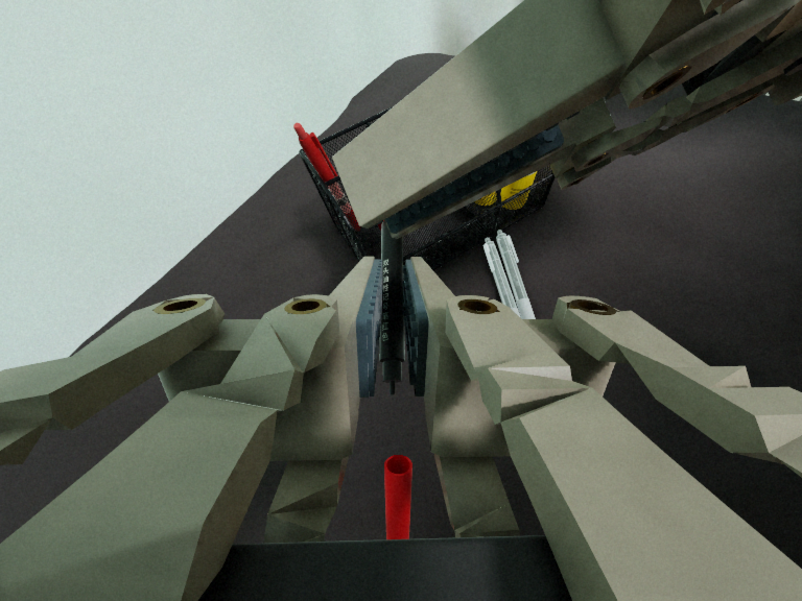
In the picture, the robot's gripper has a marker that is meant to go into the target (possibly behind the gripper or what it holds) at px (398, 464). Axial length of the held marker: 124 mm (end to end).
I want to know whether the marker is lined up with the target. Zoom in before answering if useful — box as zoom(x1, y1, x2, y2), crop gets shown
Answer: zoom(300, 290, 520, 510)
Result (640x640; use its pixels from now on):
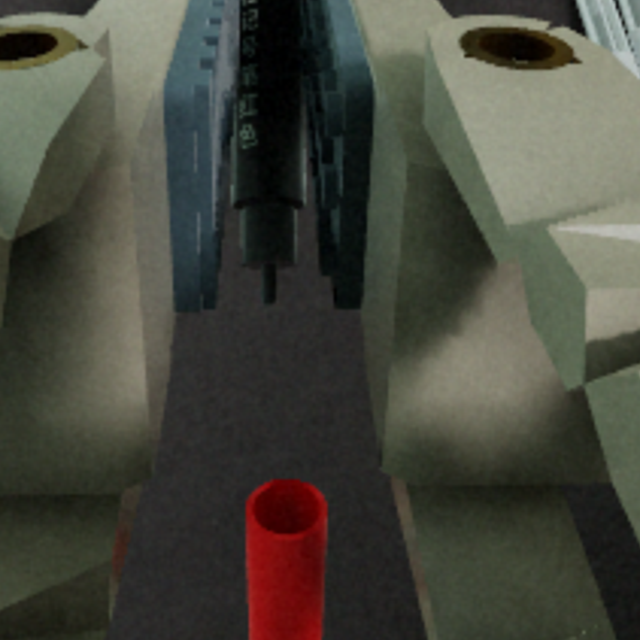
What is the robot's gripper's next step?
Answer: Tilt the marker's tail end 33.2 degrees toward the camera, pivoting on its leading end. Move the marker 2 mm right and 2 mm toward the camera. Then push it straight in.
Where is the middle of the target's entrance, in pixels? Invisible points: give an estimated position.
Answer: (286, 508)
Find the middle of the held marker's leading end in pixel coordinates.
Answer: (268, 306)
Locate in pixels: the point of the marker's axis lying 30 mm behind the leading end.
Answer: (268, 69)
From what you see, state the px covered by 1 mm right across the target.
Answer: 8.6
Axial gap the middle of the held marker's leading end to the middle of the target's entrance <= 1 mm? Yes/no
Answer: No
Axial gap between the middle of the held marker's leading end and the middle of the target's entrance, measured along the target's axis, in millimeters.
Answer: 24 mm
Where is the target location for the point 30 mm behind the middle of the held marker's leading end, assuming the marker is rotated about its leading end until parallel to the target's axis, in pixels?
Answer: (270, 49)
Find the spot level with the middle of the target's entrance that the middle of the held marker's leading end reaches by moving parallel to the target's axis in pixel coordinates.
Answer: (267, 496)
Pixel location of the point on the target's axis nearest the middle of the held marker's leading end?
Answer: (288, 314)
